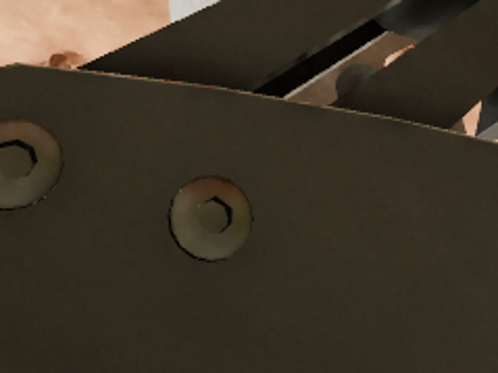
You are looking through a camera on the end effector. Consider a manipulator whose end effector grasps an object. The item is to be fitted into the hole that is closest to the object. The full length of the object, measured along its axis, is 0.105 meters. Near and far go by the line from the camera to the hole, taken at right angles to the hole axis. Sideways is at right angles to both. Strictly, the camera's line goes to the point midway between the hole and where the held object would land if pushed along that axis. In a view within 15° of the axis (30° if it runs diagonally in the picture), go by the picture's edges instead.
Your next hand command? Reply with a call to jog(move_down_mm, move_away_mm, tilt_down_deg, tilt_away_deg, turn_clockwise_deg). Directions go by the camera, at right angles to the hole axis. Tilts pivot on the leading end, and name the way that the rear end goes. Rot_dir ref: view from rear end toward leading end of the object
jog(-3.3, 2.1, 0, -7, 0)
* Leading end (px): (405,82)
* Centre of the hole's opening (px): (365,92)
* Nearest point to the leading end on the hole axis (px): (398,59)
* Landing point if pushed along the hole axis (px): (371,114)
